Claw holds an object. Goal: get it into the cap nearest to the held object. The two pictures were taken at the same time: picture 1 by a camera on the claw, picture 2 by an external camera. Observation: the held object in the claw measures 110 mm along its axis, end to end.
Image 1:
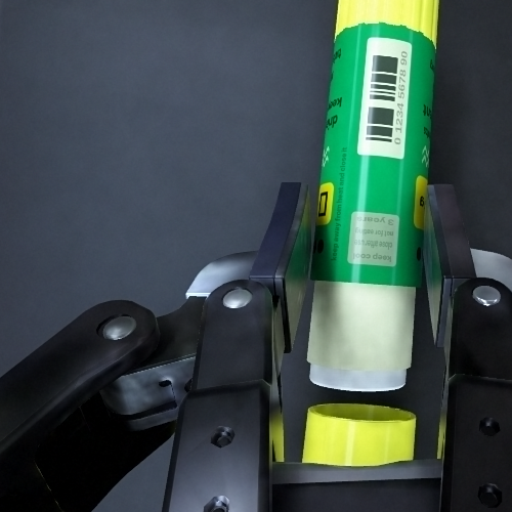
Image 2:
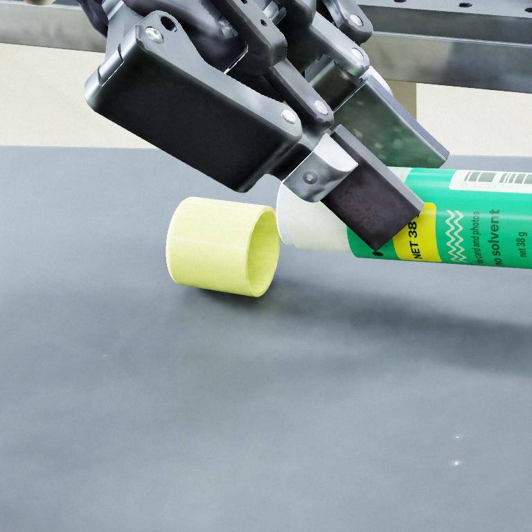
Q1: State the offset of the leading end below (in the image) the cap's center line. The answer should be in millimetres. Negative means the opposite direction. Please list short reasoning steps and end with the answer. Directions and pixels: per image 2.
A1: Leading end at (289, 207), cap at (263, 251)
Gap along the axis ≈ 9.4 mm
Pushed straight in, it lands at (263, 204)
Its miss has a component of 47.0 px up in the image
Scale that way ≈ 3.01 px/mm
Offset = 47.0 / 3.01 = 15.6 mm
Answer: -15.6

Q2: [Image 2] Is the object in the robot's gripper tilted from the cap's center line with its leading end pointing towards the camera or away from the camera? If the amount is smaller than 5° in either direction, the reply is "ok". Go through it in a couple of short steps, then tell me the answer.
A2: Leading end at (289, 207)
50 mm back along its center line: (436, 215)
If it were straight, that would be at (436, 227)
The difference has a component of 1.0 px towards the camera
At about 0.82 px/mm, that's 1.0 / 0.82 = 1.2 mm
Its rear end leans asin(1.2 / 50) = 1° that way, so its leading end points away from the camera
Answer: ok

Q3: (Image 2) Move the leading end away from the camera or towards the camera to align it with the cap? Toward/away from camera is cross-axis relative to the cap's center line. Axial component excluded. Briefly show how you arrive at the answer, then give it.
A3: Image 2: leading end at (289, 207), cap at (263, 251)
Image 1: leading end at (357, 382), cap at (362, 411)
Let g be the gap along the axis, d the offset away from image 2's camera, and s the offset downward in image 2
s ≈ -15.6 mm
In image 2 it looks 6.4 mm out along the axis: 0.93 g + 0.35 d + 0.01 s = 6.4
In image 1 it looks -2.0 mm across the axis (right is positive): -0.87 d + 0.49 s = -2.0
Solving: g = 9.5 mm, d = -6.5 mm
Answer: away

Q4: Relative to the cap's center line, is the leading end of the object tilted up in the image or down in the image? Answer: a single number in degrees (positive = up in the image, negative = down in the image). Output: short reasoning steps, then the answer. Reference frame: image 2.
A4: Leading end at (289, 207)
50 mm back along its center line: (436, 215)
If it were straight, that would be at (436, 227)
The difference has a component of 11.2 px up in the image
At about 3.16 px/mm, that's 11.2 / 3.16 = 3.5 mm
Its rear end leans asin(3.5 / 50) = 4° that way, so its leading end points down in the image
Answer: -4
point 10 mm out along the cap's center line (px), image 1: (365, 374)
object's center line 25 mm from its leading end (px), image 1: (365, 284)
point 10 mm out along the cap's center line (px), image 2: (291, 255)
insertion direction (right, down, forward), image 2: [-0.93, -0.14, 0.35]
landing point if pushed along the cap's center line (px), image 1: (353, 421)
